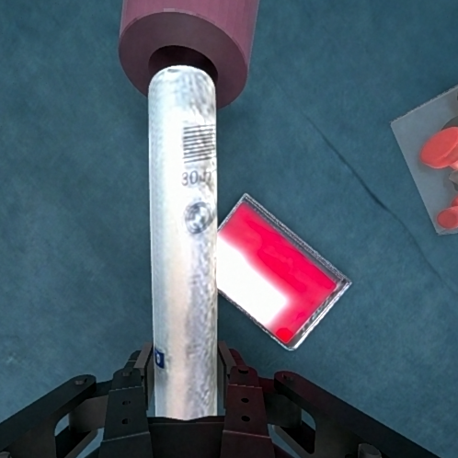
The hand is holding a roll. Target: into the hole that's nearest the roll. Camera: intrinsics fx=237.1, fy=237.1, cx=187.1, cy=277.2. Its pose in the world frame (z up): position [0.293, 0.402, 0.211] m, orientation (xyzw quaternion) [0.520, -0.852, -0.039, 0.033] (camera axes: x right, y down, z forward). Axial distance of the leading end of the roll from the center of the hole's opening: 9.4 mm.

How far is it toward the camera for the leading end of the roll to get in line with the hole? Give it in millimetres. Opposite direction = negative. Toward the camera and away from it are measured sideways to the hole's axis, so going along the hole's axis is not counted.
-3.8

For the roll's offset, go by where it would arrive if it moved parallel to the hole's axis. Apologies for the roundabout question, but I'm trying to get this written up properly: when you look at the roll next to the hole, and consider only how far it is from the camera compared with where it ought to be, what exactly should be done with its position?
Move it farther from the camera

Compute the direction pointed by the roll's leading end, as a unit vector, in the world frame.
[0.89, -0.45, 0.00]

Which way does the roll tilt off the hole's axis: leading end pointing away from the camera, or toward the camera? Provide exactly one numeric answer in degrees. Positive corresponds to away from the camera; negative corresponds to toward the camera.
1

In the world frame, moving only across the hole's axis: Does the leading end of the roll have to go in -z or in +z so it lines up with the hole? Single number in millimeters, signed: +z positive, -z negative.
-3.8

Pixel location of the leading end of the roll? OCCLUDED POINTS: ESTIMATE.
[181, 89]

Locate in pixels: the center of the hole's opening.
[183, 75]

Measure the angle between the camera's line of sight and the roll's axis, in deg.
57°

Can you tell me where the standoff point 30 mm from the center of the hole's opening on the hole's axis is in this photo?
[175, 132]

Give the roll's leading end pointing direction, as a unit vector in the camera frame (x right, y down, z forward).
[-0.01, -1.00, -0.10]

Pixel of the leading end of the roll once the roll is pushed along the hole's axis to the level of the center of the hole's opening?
[184, 70]

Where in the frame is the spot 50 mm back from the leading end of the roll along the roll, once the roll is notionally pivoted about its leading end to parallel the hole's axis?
[169, 185]
